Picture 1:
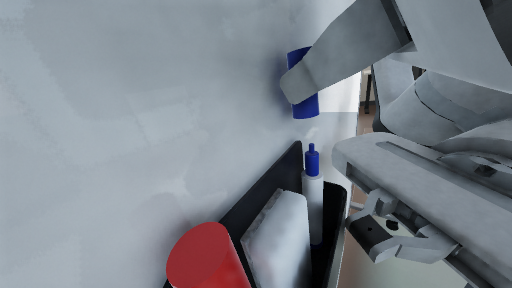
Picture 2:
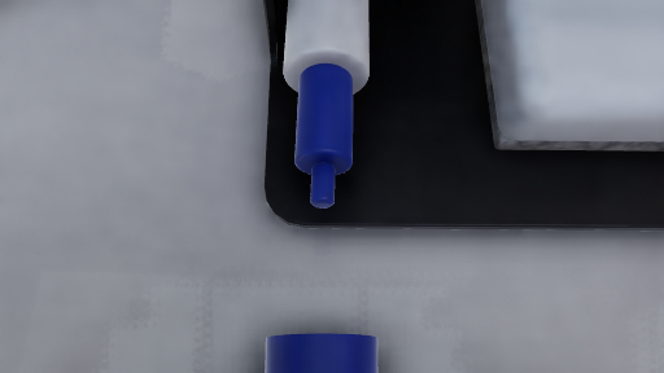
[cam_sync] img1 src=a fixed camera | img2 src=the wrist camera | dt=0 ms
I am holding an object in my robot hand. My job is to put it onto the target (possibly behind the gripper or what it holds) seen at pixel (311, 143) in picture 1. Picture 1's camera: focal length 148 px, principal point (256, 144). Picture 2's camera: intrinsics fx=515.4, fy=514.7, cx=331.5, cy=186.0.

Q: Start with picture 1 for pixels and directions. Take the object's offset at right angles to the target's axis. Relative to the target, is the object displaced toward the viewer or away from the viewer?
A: Away from the viewer
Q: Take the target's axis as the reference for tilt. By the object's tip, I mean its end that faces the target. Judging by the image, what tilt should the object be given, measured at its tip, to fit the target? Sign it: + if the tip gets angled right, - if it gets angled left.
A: -2°
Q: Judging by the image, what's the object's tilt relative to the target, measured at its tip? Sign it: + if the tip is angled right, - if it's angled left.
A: 2°
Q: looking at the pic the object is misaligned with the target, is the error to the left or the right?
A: to the left
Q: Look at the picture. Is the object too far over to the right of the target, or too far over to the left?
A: left
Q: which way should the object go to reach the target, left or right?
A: right
